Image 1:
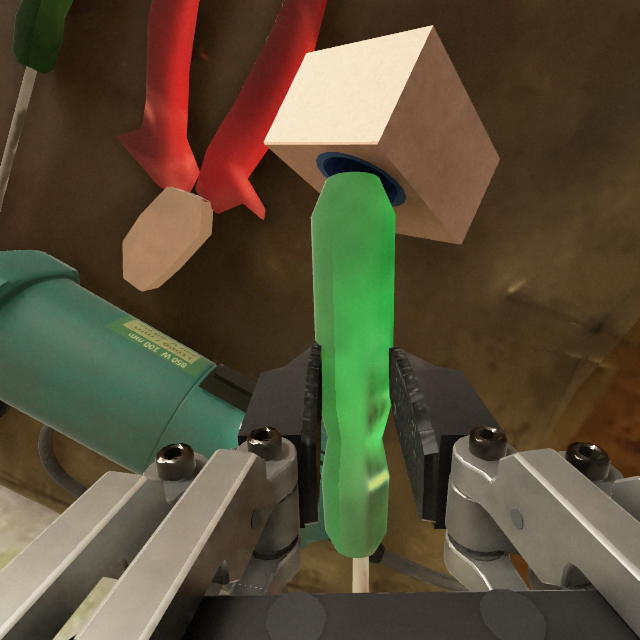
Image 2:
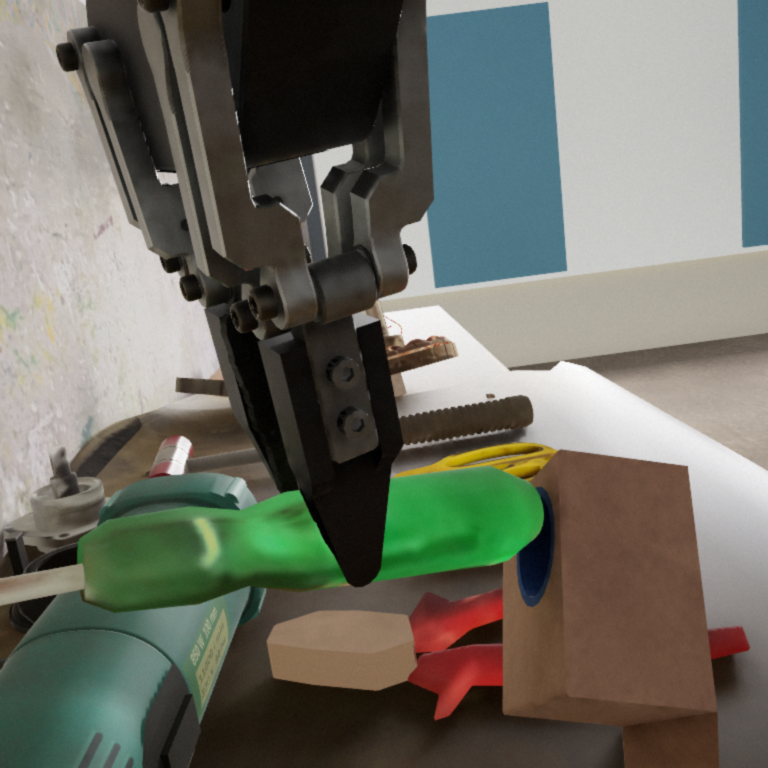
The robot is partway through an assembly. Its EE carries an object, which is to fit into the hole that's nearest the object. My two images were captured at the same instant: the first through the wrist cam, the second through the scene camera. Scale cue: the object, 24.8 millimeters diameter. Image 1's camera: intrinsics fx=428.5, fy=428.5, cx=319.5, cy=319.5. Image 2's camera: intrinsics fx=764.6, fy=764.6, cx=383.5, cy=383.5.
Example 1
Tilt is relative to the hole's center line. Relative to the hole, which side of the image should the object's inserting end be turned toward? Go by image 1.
Right
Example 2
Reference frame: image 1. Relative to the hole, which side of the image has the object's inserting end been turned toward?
Left
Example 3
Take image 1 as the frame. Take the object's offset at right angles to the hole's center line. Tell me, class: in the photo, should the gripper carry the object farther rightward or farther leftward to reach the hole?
It should carry it farther rightward.
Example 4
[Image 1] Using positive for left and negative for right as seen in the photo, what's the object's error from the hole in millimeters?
+2.3 mm
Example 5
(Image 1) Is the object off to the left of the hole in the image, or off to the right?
It's off to the left.
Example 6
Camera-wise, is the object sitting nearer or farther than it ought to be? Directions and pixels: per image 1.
nearer
